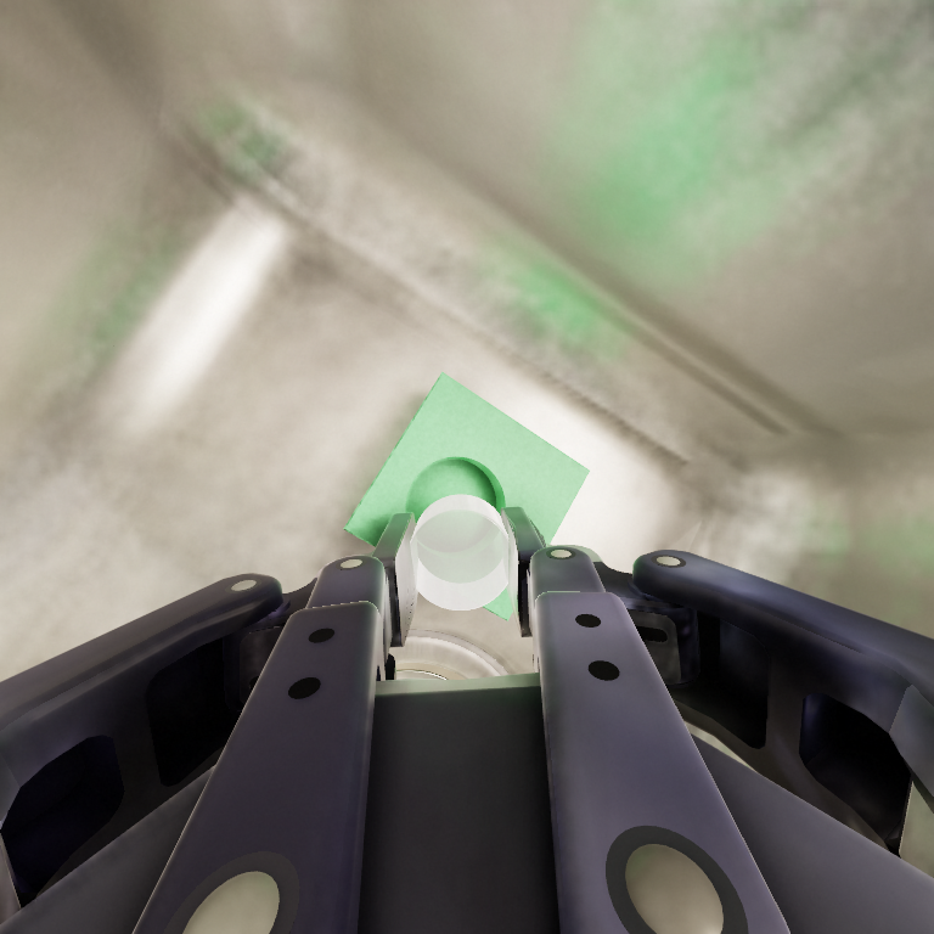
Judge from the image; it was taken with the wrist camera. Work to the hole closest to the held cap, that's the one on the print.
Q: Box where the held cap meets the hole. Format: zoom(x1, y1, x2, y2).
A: zoom(310, 390, 610, 690)
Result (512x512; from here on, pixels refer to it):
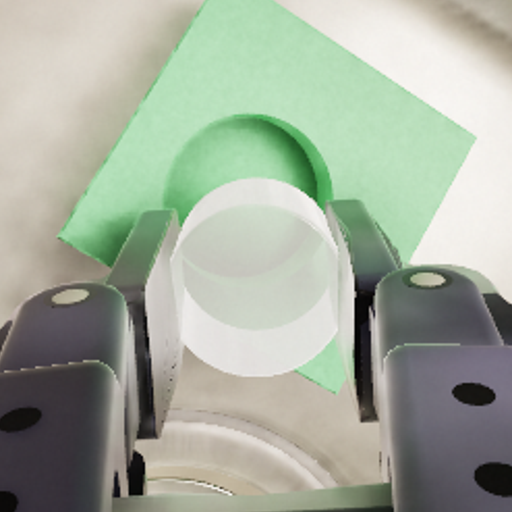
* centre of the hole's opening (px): (250, 200)
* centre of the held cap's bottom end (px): (256, 255)
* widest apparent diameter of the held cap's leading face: 158 px
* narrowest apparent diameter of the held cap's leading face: 151 px
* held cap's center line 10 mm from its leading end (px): (256, 275)
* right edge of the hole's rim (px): (333, 199)
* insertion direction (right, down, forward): [-0.21, 0.02, 0.98]
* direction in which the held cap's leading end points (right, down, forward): [-0.01, -0.16, 0.99]
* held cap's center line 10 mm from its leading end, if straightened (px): (268, 264)
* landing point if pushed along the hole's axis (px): (251, 251)
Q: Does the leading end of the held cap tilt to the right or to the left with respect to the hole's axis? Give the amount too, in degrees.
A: 11 deg right
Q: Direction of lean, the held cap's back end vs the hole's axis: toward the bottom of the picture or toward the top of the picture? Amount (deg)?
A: 11 deg down
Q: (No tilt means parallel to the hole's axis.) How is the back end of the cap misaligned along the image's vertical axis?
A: Tilted down
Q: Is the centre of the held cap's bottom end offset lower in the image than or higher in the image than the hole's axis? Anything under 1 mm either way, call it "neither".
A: lower
